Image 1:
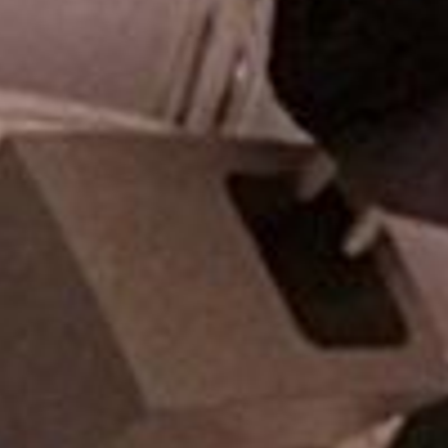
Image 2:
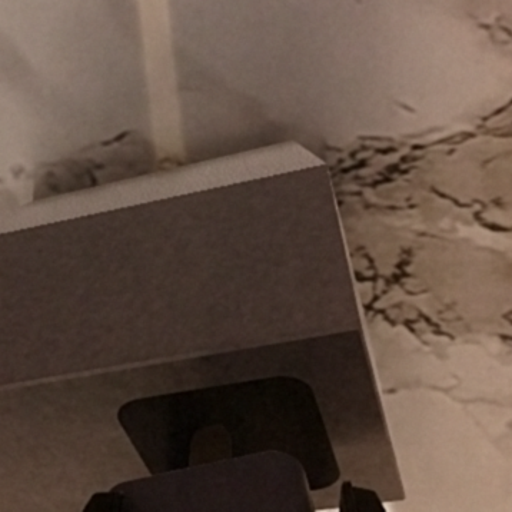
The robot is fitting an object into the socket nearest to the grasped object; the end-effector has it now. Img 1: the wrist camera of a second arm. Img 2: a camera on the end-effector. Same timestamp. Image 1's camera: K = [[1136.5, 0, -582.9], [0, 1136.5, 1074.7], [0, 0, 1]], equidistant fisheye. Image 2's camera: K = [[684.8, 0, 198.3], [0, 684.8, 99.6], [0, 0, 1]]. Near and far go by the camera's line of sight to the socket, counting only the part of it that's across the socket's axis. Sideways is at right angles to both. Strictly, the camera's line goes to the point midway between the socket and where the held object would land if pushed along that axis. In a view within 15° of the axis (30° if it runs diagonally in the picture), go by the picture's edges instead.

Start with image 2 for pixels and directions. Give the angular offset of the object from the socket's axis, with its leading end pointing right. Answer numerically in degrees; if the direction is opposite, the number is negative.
-1

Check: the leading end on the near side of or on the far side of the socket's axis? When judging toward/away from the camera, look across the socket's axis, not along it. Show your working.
Image 2: leading end at (220, 461), socket at (232, 447)
Image 1: leading end at (323, 223), socket at (322, 258)
Let g be the gap along the axis, d the offset away from image 2's camera, and s the offset to the right in image 2
s ≈ -1.9 mm
In image 2 it looks 2.1 mm out along the axis: 0.86 g + 0.51 d = 2.1
In image 1 it looks -4.5 mm across the axis (down is positive): 0.82 d + 0.57 s = -4.5
Solving: g = 4.9 mm, d = -4.2 mm
Answer: near side

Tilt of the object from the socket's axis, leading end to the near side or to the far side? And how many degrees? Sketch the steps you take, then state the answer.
If it were straight, the object would be seen about 61° from end-on
It's seen about 42° from end-on
Its back end leans 61 - 42 = 19° to the near side, so its leading end points to the far side
Answer: 19° to the far side

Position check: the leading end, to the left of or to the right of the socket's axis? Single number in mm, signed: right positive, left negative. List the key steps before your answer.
Leading end at (220, 461), socket at (232, 447)
Gap along the axis ≈ 4.9 mm
Pushed straight in, it lands at (220, 432)
Its miss has a component of 11.6 px left
Scale that way ≈ 5.97 px/mm
Offset = 11.6 / 5.97 = 1.9 mm
Answer: -1.9

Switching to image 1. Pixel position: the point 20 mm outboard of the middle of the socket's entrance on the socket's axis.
(393, 210)

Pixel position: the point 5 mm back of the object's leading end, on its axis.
(337, 204)

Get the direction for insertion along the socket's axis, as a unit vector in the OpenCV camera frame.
[0.03, -0.15, 0.99]

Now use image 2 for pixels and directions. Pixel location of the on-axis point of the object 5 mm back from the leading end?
(221, 486)

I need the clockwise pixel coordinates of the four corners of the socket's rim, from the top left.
(107, 403), (306, 371), (345, 486), (171, 509)

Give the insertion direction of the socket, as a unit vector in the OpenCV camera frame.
[0.02, -0.54, 0.84]

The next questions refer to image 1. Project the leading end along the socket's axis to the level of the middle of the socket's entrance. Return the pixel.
(307, 235)

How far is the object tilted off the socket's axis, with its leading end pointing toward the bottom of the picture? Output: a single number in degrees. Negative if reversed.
14

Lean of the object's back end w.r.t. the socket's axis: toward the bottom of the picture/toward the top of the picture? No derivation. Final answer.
up
